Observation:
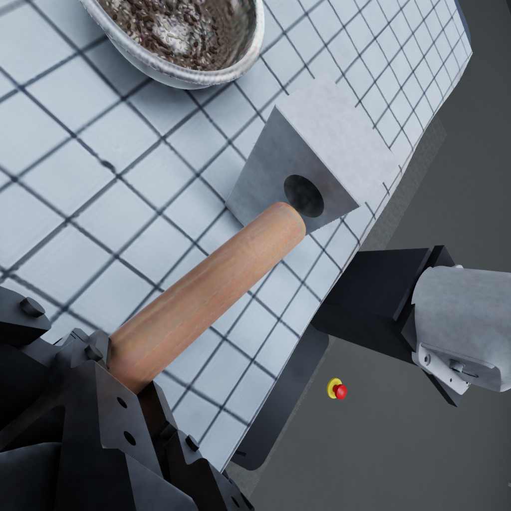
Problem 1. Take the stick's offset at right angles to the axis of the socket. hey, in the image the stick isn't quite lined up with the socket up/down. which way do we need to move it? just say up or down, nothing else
up
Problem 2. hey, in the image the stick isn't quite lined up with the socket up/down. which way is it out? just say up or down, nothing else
down
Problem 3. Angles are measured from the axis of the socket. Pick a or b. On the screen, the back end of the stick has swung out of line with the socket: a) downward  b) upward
b
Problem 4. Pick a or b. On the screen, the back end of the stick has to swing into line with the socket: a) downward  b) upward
a
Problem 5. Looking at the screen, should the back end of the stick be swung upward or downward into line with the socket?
downward
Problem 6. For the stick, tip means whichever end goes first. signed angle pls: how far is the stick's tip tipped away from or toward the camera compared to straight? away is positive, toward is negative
-2°
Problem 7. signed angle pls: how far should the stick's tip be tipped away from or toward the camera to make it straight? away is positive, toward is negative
+2°
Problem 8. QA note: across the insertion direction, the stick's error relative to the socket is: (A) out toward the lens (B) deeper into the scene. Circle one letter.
B
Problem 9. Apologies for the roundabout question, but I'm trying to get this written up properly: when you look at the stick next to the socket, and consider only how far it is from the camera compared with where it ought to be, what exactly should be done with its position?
Move it closer to the camera
